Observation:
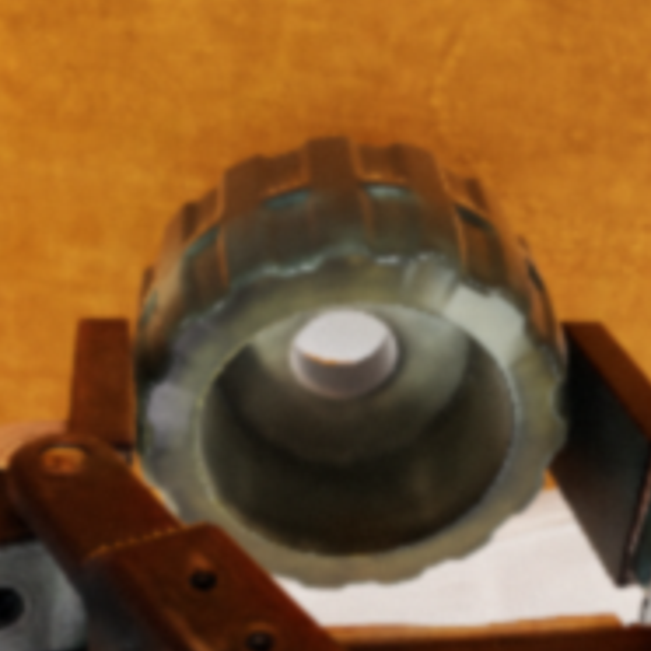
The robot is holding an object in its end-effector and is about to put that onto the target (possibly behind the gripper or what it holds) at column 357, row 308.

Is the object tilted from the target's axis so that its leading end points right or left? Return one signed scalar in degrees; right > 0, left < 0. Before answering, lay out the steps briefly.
Leading end at (339, 319)
20 mm back along its center line: (349, 397)
If it were straight, that would be at (351, 397)
The difference has a component of 1.4 px left
At about 7.34 px/mm, that's 1.4 / 7.34 = 0.2 mm
Its back end leans asin(0.2 / 20) = 1° that way, so its leading end points right
Answer: 1
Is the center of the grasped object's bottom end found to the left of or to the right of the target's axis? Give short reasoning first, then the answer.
Leading end at (339, 319), target at (357, 308)
Gap along the axis ≈ 6.3 mm
Pushed straight on, it lands at (335, 297)
Its miss has a component of 19.3 px left
Scale that way ≈ 6.44 px/mm
Offset = 19.3 / 6.44 = 3.0 mm
Answer: Left
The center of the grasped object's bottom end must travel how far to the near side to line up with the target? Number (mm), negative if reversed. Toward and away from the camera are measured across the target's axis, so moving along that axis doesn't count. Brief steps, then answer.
Leading end at (339, 319), target at (357, 308)
Gap along the axis ≈ 6.3 mm
Pushed straight on, it lands at (335, 297)
Its miss has a component of 14.5 px to the near side
Scale that way ≈ 5.49 px/mm
Offset = 14.5 / 5.49 = 2.6 mm
Answer: -2.6
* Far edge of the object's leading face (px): (365, 473)
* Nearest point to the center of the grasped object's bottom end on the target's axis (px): (361, 330)
